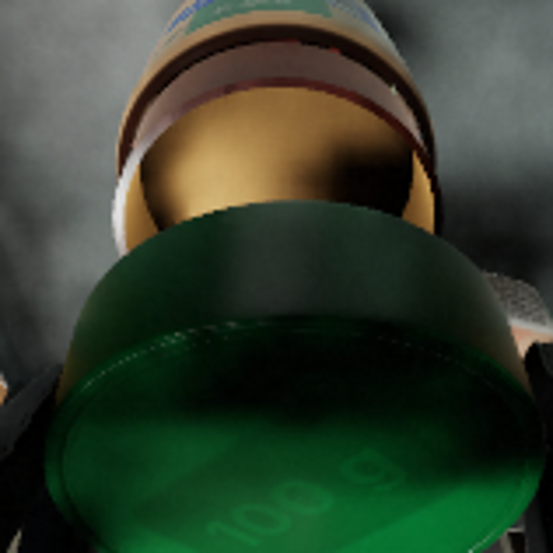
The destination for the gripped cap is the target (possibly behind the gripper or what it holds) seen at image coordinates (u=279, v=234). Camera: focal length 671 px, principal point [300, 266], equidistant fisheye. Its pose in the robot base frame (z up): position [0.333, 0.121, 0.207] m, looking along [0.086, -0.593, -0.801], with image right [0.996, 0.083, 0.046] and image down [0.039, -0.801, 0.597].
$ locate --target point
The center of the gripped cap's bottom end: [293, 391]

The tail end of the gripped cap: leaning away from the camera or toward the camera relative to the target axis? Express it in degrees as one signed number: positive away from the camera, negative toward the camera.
0
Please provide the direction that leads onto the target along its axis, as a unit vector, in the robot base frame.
[0.00, 0.00, -1.00]
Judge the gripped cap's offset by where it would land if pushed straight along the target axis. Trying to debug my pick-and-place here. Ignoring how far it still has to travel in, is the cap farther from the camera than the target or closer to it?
Farther
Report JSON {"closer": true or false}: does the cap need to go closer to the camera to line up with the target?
{"closer": true}
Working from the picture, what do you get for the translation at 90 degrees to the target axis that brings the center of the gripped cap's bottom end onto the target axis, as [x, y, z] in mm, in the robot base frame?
[-2.0, 8.3, 0.0]
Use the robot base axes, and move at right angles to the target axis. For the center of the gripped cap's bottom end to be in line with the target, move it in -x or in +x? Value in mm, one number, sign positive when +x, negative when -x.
-2
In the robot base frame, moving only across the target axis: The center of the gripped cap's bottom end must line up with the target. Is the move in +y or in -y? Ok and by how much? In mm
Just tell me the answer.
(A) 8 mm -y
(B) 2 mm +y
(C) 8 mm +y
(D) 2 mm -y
C
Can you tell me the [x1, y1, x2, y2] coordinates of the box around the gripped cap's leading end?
[72, 199, 512, 510]
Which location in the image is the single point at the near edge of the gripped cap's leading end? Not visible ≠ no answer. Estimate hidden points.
[285, 199]
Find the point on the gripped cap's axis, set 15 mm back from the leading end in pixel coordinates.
[295, 472]
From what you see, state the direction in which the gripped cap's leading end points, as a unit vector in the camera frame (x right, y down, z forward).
[-0.03, -0.60, 0.80]
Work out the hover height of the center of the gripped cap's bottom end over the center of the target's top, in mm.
30 mm
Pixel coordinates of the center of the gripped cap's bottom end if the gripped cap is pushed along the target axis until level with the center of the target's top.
[287, 272]
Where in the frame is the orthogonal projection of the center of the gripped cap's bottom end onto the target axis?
[283, 351]
